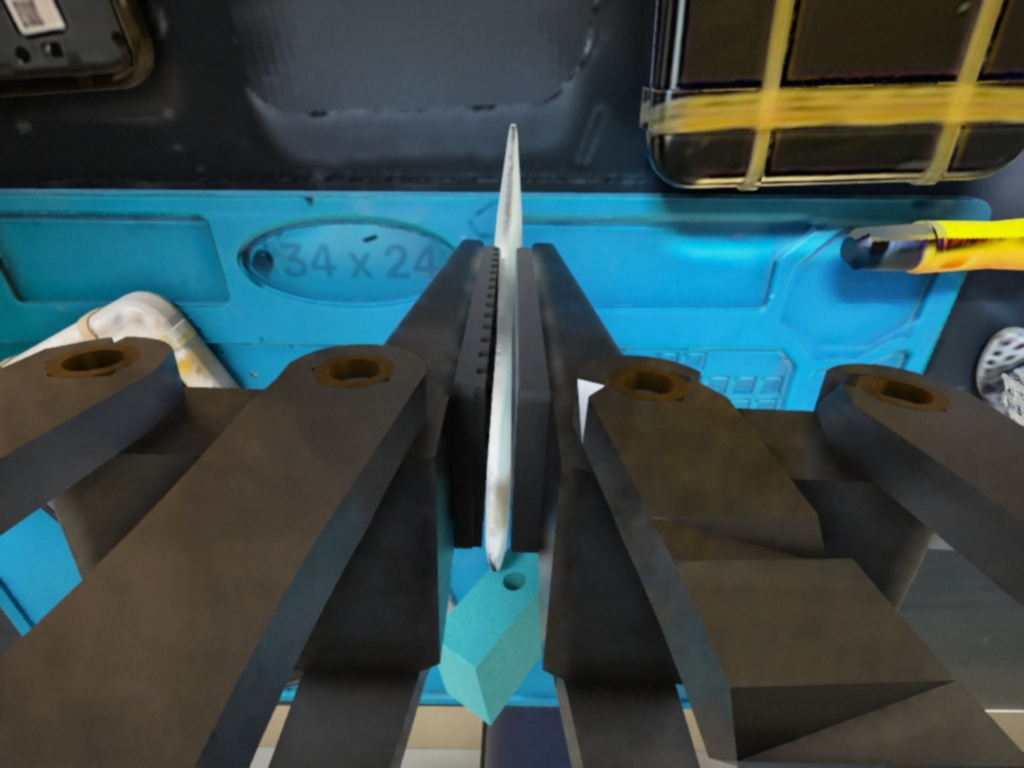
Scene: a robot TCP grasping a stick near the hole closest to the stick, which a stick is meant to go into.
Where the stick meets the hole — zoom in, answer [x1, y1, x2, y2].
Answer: [430, 500, 540, 610]
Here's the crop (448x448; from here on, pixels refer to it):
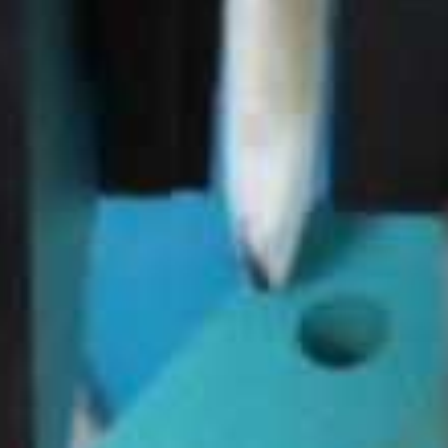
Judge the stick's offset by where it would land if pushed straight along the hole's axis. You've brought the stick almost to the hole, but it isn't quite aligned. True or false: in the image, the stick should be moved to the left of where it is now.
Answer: False
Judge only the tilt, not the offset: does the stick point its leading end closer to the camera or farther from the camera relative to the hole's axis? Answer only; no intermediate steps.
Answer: Farther
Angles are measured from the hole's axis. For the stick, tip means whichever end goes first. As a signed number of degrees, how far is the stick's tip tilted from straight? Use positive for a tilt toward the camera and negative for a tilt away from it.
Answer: -4°
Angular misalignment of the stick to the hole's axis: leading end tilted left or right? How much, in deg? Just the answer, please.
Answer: 9° left
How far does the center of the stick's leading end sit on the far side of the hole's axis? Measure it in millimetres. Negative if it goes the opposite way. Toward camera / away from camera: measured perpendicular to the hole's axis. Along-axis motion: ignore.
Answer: 2.9
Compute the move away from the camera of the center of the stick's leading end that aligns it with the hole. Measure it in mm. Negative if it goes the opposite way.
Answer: -2.9
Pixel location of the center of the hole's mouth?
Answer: (342, 330)
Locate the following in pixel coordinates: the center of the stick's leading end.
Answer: (264, 283)
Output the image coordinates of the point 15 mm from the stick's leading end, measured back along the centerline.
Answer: (270, 143)
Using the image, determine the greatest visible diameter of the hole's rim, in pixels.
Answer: 93
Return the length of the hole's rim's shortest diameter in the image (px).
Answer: 76
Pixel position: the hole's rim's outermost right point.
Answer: (388, 320)
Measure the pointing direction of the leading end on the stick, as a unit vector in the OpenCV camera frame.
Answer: [-0.04, 0.82, 0.57]
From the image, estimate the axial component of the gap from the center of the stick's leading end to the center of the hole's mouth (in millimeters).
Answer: 3.2
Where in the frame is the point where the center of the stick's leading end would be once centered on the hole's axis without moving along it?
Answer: (337, 300)
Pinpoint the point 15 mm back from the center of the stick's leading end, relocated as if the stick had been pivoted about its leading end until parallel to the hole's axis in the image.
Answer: (233, 136)
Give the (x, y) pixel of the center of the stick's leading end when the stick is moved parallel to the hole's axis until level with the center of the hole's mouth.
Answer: (270, 312)
